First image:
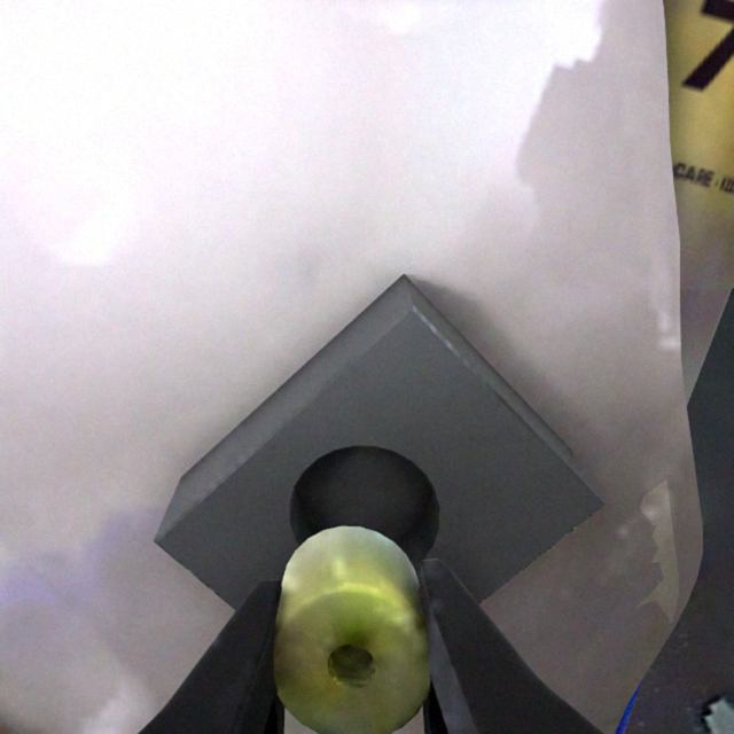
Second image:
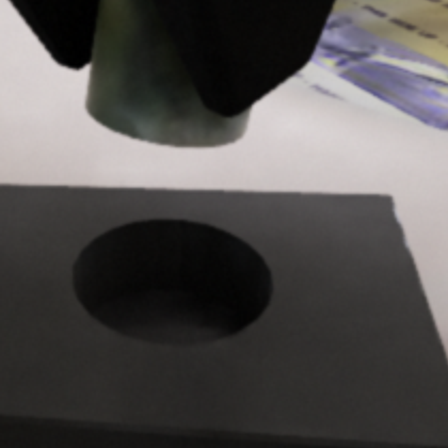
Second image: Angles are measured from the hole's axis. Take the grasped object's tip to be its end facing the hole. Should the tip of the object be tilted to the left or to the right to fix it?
The tip should be tilted to the right.
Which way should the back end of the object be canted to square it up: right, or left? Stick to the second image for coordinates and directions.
It should be canted left.
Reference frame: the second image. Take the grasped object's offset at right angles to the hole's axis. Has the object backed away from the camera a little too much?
Yes
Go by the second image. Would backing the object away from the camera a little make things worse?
Yes
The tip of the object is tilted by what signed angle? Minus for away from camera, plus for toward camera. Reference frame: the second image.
+9°
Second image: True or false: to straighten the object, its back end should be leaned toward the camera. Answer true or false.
true
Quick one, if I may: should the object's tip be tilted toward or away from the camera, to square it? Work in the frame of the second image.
Away
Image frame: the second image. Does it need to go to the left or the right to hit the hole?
right
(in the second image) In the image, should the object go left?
No
